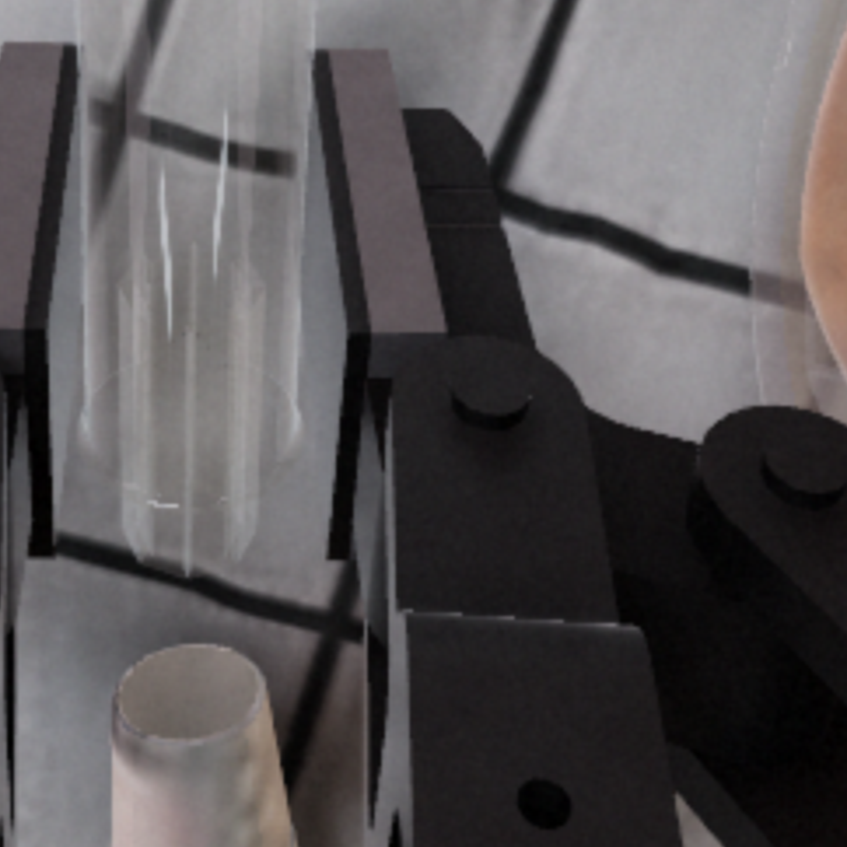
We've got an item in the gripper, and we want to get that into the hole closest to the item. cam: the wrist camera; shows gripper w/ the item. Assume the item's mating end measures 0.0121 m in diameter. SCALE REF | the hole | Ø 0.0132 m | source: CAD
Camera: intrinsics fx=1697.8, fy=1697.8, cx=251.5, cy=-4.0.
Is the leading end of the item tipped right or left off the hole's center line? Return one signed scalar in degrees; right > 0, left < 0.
-4
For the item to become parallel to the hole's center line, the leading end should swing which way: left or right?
Right
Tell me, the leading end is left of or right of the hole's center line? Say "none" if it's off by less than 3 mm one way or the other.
none
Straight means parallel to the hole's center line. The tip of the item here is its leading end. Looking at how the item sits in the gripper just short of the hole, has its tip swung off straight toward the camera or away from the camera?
Its tip has swung 13° away from the camera.
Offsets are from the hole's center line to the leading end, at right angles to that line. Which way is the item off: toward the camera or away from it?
Away from the camera, 6 mm.
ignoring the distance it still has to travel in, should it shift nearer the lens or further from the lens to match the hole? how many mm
nearer the lens, 6 mm
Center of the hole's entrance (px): x=188, y=691
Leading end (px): x=189, y=527
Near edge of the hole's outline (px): x=193, y=739
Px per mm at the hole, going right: 10.5
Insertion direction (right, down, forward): [0.07, 0.96, 0.28]
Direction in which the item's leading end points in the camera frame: [-0.03, 0.88, 0.48]
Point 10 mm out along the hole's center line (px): x=180, y=601
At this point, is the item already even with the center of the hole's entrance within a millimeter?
No
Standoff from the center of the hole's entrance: 0.014 m
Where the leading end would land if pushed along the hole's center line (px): x=200, y=652
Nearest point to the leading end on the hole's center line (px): x=177, y=563
